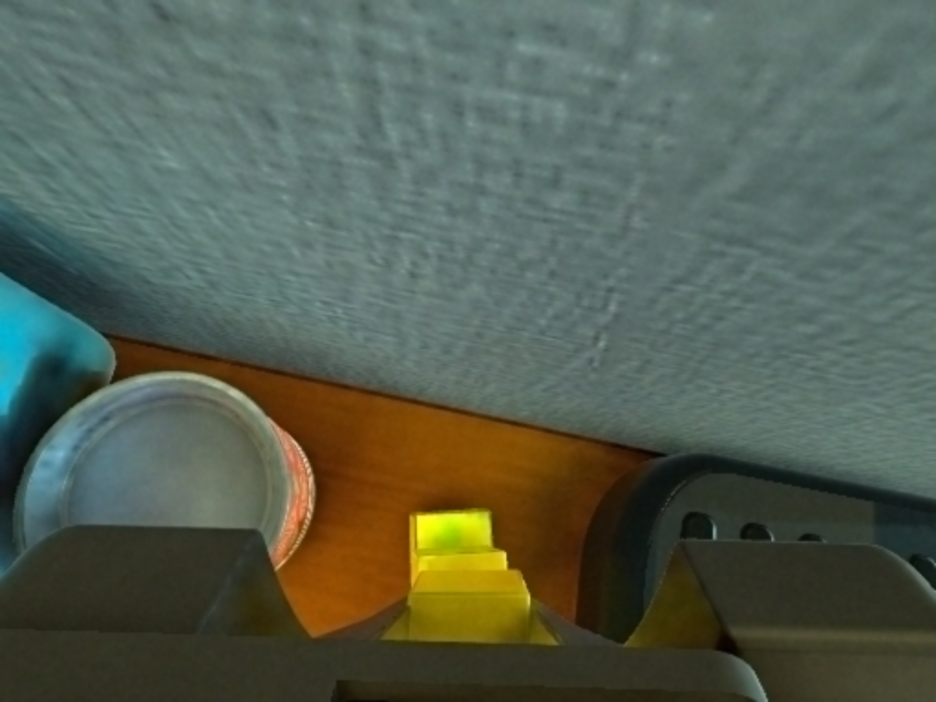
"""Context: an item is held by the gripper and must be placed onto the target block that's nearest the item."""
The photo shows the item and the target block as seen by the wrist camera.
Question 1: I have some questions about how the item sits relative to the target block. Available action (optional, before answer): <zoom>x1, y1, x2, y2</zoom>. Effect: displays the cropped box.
<zoom>350, 462, 590, 702</zoom>
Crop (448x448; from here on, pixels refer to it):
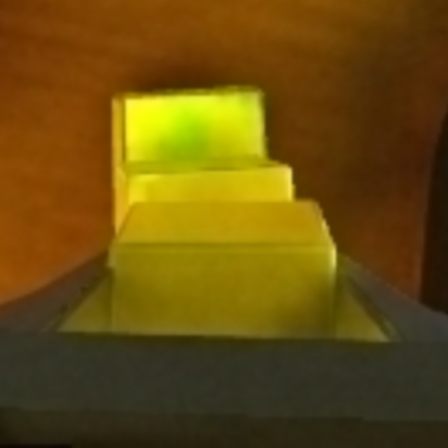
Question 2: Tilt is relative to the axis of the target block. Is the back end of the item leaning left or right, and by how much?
Left, 10.0°
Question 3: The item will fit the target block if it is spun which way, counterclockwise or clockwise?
counterclockwise
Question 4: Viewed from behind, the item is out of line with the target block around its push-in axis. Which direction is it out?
Clockwise
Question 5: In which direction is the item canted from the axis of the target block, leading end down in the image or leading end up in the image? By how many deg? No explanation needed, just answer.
up, 4.9°
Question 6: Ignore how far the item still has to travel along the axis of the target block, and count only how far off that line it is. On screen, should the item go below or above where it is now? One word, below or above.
above
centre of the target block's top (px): (214, 266)
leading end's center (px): (225, 298)
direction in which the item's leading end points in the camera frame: [0.01, 0.19, 0.98]
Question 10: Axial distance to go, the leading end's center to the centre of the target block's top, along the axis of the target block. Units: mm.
Can't tell exactly when looking along the axis: roughly 1 to 21 mm. A look from the side would help.
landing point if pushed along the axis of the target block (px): (211, 281)
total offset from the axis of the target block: 2.3 mm
